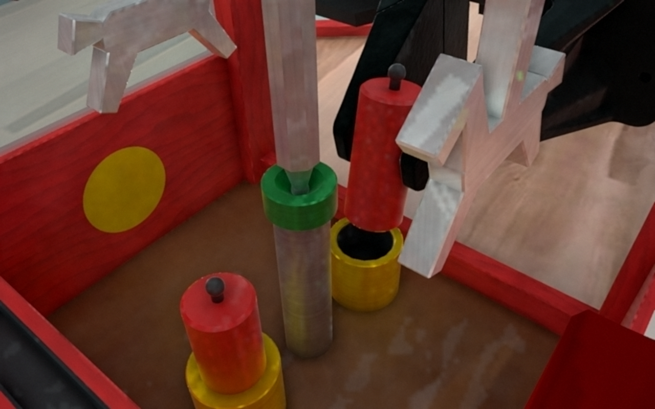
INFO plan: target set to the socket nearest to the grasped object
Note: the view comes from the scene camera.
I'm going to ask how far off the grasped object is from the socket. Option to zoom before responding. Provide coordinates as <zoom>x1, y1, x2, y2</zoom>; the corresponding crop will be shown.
<zoom>240, 59, 590, 409</zoom>
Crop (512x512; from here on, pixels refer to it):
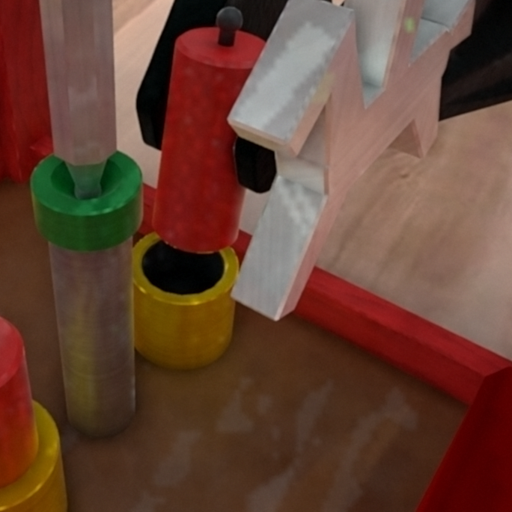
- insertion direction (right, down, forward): [0.01, 0.75, 0.66]
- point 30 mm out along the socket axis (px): (189, 125)
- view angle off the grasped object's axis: 56 degrees
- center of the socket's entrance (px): (183, 262)
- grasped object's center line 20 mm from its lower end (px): (212, 120)
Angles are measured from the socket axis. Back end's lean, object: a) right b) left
a
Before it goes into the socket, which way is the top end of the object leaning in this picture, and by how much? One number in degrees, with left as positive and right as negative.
-5°
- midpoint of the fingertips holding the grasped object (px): (194, 158)
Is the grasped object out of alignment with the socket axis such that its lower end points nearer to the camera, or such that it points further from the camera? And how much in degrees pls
9 degrees nearer
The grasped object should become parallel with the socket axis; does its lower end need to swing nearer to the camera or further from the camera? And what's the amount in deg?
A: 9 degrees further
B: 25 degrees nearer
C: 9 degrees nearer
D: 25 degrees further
A
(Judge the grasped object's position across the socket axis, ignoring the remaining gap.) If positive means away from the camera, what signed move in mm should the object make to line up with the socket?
+6.3 mm
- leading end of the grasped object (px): (194, 230)
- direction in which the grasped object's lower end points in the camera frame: [-0.09, 0.83, 0.55]
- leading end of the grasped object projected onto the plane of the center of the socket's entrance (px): (191, 288)
